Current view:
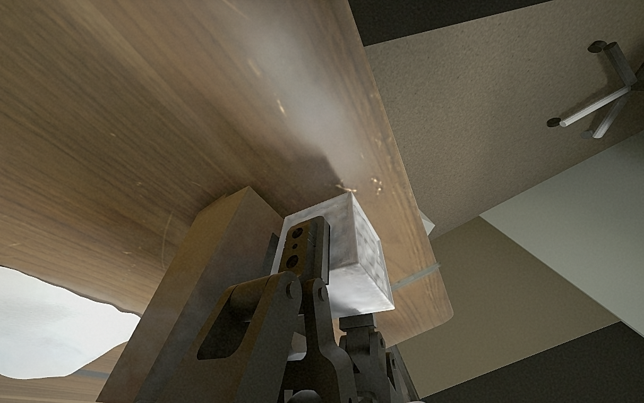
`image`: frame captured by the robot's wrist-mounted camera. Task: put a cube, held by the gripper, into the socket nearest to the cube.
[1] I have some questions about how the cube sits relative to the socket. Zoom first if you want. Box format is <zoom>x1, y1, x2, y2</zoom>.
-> <zoom>210, 153, 460, 403</zoom>
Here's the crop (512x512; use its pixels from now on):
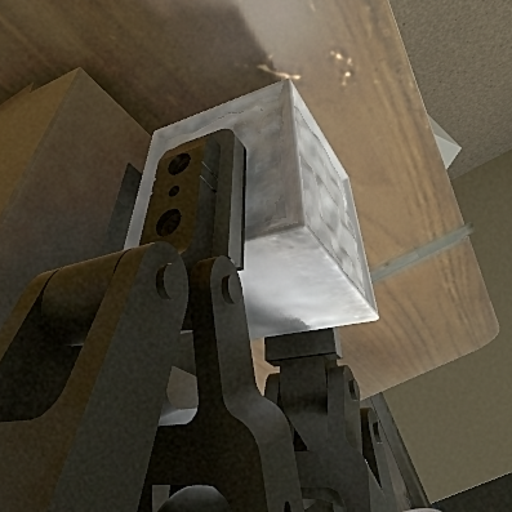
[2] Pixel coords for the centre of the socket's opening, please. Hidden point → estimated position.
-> (161, 266)
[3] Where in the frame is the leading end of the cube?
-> (186, 234)
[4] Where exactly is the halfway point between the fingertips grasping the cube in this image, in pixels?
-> (256, 209)
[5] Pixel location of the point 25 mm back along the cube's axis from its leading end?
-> (251, 217)
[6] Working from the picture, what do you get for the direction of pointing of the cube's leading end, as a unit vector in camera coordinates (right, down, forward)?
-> [-0.86, 0.34, 0.37]
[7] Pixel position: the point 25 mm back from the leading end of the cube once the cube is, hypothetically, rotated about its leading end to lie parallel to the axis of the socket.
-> (251, 217)
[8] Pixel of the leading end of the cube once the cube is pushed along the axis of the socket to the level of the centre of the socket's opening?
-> (157, 242)
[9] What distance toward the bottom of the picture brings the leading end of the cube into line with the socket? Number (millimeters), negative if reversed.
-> 8.1
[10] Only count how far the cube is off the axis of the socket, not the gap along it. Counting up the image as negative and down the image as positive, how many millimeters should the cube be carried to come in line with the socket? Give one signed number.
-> +8.1 mm
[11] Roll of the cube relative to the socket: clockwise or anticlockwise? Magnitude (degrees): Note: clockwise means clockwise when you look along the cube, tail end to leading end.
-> clockwise, 1°
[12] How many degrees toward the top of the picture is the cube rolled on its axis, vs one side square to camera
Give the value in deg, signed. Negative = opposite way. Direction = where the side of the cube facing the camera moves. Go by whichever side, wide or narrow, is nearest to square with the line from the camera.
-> 36
